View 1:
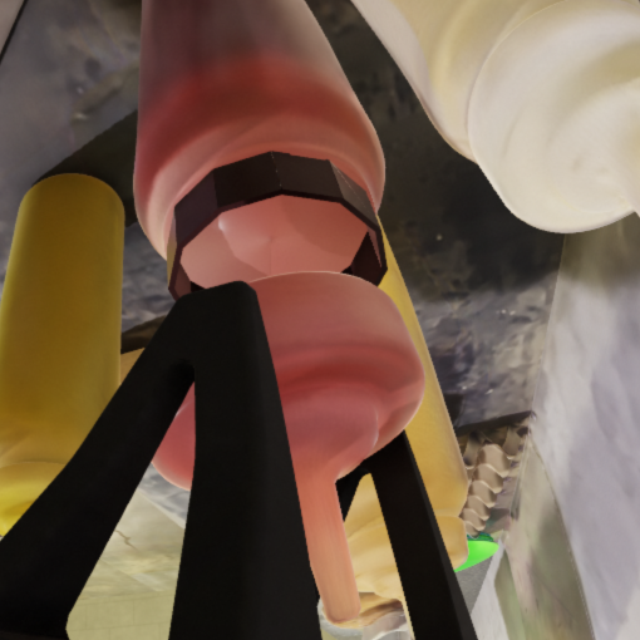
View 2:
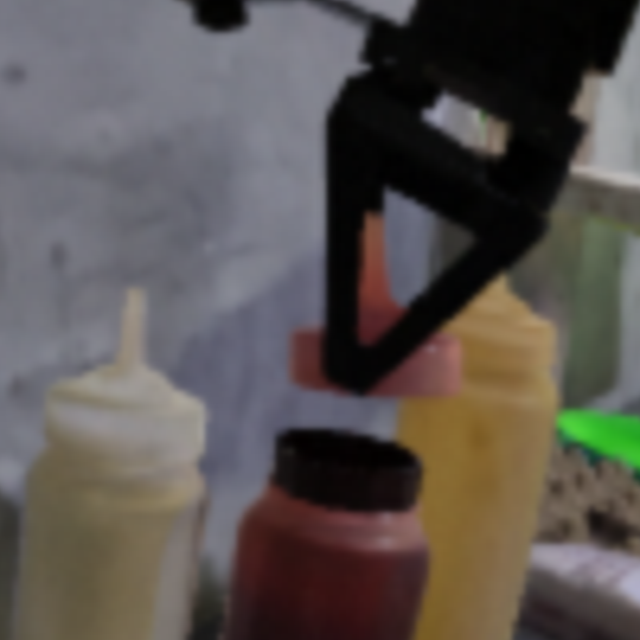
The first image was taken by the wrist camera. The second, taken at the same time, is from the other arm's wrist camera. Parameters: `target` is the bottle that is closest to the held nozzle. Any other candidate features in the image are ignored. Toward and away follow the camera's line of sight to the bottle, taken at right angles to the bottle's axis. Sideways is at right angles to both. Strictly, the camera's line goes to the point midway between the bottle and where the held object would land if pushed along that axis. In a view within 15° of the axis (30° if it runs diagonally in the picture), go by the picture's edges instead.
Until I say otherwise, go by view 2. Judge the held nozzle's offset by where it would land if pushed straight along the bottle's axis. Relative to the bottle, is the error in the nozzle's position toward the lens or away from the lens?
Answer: Toward the lens
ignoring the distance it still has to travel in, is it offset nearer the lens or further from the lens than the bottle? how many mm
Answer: nearer the lens, 1 mm
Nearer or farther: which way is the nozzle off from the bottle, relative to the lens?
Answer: Nearer
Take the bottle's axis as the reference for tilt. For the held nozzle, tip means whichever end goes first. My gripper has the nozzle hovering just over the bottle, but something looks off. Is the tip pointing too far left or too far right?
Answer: Too far right.
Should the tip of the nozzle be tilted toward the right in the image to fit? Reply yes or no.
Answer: no
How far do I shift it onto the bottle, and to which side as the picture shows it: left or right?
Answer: 6 mm to the left
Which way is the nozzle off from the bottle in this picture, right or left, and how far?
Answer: Right, 6 mm
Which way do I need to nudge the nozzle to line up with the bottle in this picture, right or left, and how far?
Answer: Left, 6 mm
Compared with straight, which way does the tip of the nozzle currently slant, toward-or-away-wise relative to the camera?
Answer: Toward the camera
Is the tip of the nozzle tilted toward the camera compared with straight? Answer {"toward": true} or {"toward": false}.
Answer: {"toward": true}
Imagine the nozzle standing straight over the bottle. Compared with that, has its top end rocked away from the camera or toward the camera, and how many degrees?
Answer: Away from the camera, 3 degrees.
